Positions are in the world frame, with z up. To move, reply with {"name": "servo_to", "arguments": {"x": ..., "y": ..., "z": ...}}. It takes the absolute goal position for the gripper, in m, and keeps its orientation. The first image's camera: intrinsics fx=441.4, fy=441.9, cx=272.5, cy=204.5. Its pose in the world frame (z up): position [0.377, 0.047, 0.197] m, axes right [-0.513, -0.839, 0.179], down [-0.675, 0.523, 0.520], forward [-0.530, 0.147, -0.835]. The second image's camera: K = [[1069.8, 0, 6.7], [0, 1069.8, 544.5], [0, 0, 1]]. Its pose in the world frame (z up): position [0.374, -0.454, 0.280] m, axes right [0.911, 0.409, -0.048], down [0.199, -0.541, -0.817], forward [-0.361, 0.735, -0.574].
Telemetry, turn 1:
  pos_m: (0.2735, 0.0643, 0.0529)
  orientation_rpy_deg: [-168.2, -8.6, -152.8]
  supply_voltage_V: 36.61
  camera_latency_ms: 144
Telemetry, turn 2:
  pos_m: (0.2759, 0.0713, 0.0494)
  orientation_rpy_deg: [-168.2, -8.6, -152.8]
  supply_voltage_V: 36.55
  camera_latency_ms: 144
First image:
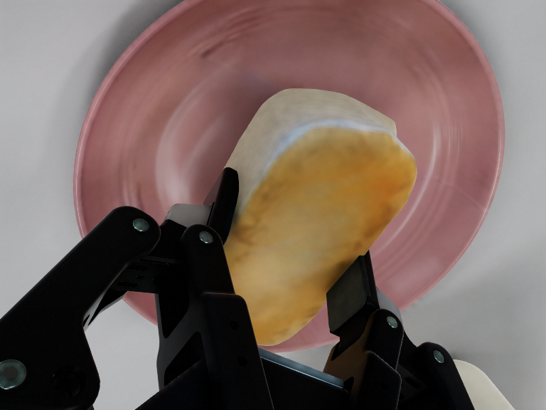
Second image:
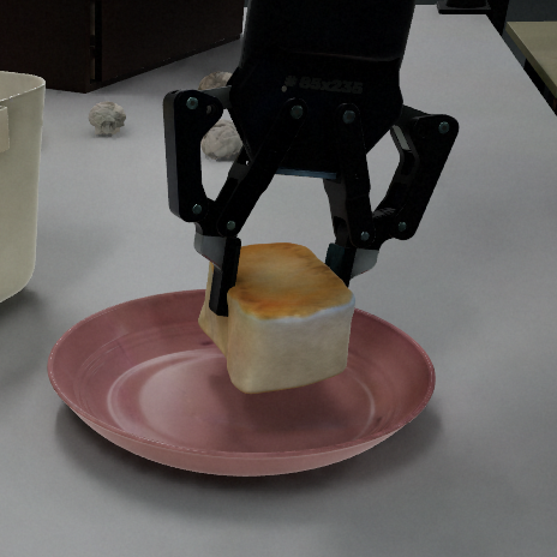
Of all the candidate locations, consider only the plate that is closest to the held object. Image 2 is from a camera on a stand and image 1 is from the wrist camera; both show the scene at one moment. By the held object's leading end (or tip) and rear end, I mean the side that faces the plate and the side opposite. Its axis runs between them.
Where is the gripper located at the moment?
(0.2759, 0.0713, 0.0494)

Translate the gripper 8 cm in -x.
{"name": "servo_to", "arguments": {"x": 0.1959, "y": 0.0713, "z": 0.0494}}
